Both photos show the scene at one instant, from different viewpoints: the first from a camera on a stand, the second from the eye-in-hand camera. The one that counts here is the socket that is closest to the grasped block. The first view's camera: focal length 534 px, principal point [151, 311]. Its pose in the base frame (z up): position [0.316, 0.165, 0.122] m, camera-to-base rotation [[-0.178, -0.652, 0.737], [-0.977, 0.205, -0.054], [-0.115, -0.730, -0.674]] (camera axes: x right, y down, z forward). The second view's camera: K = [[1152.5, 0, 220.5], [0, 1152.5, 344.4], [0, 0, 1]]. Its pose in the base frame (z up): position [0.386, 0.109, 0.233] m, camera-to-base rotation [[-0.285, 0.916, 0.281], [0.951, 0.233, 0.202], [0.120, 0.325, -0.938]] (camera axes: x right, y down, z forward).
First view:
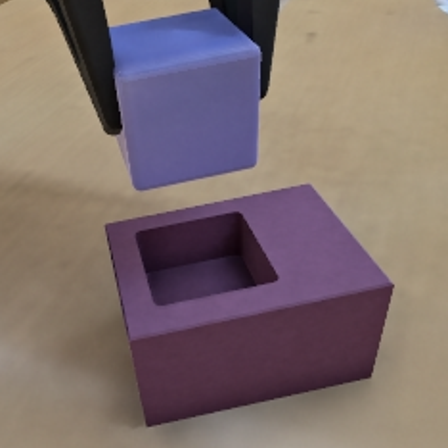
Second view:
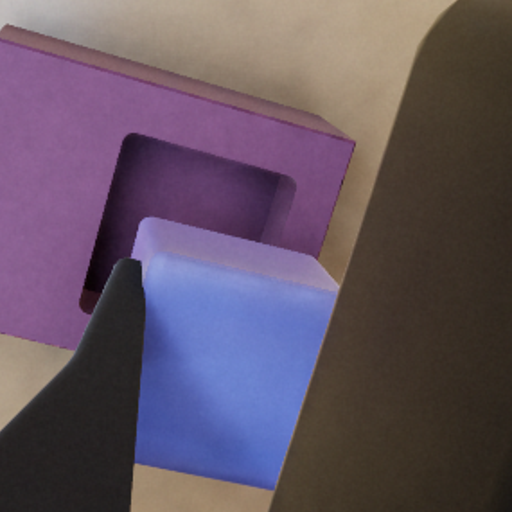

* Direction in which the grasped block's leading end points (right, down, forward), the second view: [-0.13, -0.30, 0.94]
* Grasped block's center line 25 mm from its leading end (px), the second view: [226, 377]
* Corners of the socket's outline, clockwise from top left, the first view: [133, 232], [240, 210], [281, 280], [154, 307]
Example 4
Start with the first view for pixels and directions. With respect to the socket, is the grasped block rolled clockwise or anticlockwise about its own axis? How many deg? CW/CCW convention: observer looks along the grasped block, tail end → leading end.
Anticlockwise, 1.1°
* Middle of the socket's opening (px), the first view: [201, 254]
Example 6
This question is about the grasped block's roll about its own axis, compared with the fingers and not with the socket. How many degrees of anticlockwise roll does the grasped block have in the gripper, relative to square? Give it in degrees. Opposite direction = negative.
-0.4
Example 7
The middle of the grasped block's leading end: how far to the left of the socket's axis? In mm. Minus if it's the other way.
3.1
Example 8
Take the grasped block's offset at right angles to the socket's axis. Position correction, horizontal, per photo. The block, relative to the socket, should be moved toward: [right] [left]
Right
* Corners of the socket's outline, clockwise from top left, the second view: [125, 129], [299, 178], [244, 352], [76, 311]
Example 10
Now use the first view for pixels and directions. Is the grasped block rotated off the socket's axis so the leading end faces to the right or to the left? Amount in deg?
Left, 0.2°
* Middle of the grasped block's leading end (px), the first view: [181, 151]
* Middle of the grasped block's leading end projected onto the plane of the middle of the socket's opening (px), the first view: [189, 244]
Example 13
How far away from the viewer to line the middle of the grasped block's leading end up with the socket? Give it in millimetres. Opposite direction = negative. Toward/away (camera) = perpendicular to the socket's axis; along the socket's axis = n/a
-5.2
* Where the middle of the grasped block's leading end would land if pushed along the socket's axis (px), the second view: [189, 278]
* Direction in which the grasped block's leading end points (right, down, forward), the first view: [0.11, 0.71, 0.69]
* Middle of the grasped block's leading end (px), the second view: [205, 325]
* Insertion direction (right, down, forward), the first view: [0.12, 0.73, 0.67]
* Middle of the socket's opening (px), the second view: [187, 245]
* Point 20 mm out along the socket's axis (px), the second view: [198, 275]
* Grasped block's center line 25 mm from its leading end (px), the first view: [172, 41]
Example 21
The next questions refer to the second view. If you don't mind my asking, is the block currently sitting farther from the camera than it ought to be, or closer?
farther
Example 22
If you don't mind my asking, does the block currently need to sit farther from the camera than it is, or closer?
closer
